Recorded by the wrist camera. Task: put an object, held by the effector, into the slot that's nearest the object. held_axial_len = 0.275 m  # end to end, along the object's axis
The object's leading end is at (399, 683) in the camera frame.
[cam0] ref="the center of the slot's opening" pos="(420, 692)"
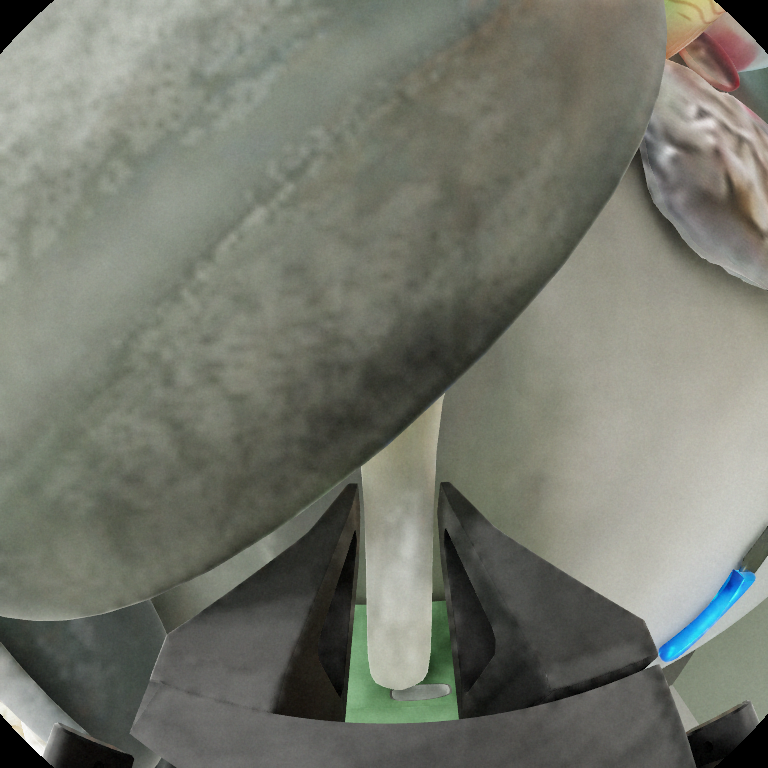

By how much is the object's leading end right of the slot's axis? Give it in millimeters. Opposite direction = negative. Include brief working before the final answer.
Leading end at (399, 683), slot at (420, 692)
Gap along the axis ≈ 3.4 mm
Pushed straight in, it lands at (399, 686)
Its miss has a component of 22.0 px left
Scale that way ≈ 2.16 px/mm
Offset = 22.0 / 2.16 = 10.2 mm
So: -10.2
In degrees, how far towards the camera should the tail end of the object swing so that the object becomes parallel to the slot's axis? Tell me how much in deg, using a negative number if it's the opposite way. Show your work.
Leading end at (399, 683)
50 mm back along its center line: (399, 618)
If it were straight, that would be at (398, 618)
The difference has a component of 1.0 px away from the camera
At about 1.82 px/mm, that's 1.0 / 1.82 = 0.5 mm
Its tail end leans asin(0.5 / 50) = 1° that way, so its leading end points towards the camera
So: 1
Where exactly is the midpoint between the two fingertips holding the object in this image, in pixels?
(399, 497)
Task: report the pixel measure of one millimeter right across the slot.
2.2
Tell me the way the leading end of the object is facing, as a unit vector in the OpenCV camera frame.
[0.02, 0.99, 0.15]
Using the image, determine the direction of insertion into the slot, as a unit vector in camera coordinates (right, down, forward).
[0.03, 0.99, 0.16]
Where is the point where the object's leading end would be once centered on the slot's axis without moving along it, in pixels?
(421, 688)
